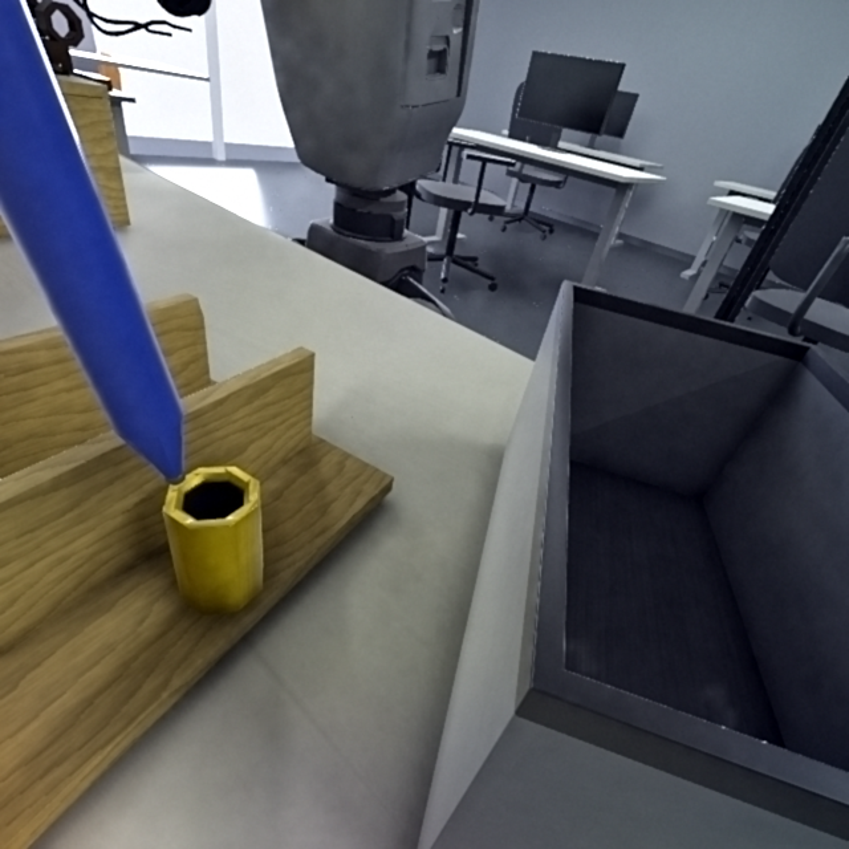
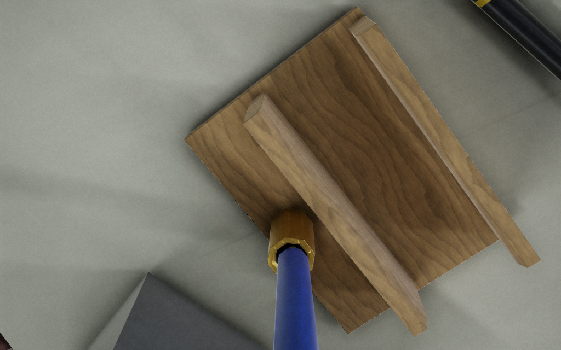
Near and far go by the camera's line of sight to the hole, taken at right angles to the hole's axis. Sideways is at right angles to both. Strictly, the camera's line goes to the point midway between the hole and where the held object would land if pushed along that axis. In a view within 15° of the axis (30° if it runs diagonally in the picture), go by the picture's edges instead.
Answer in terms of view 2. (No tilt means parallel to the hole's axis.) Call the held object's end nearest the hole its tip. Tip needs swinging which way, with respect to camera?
Toward the camera.
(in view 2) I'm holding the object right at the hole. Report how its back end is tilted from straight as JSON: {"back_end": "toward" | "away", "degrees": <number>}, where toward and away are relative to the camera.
{"back_end": "toward", "degrees": 10}
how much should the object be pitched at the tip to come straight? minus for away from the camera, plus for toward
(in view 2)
+10°
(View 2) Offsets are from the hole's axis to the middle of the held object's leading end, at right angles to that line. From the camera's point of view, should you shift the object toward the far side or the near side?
The far side
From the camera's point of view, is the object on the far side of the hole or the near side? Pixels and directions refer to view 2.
The near side
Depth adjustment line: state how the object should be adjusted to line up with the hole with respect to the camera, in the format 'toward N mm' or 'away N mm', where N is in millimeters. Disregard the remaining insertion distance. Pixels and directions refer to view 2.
away 5.7 mm
